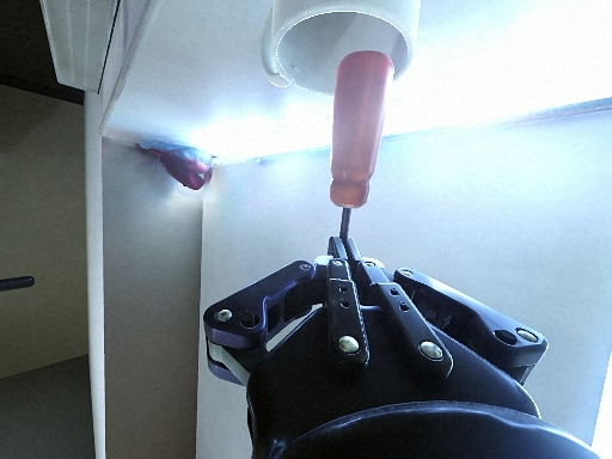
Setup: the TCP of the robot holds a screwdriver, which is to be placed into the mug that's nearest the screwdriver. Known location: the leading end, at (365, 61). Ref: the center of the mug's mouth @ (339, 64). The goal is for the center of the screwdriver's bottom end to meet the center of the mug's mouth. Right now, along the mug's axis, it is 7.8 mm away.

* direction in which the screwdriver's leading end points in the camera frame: [0.08, -0.96, -0.25]
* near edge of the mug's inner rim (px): (340, 12)
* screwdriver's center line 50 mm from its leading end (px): (354, 150)
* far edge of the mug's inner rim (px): (339, 95)
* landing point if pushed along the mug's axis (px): (366, 47)
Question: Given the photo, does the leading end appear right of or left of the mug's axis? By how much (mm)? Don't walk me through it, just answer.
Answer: right, 15.7 mm
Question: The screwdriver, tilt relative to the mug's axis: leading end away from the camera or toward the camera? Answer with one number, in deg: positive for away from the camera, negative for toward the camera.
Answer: -9.1
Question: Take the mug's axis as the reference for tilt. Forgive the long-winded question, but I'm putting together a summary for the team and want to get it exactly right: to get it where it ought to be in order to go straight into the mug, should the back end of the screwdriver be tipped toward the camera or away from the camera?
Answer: Toward
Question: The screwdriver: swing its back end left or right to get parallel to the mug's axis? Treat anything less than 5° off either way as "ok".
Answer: ok
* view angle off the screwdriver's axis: 68.6°
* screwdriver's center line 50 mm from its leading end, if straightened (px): (357, 148)
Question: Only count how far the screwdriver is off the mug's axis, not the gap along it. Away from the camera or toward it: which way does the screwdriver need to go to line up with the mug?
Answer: away
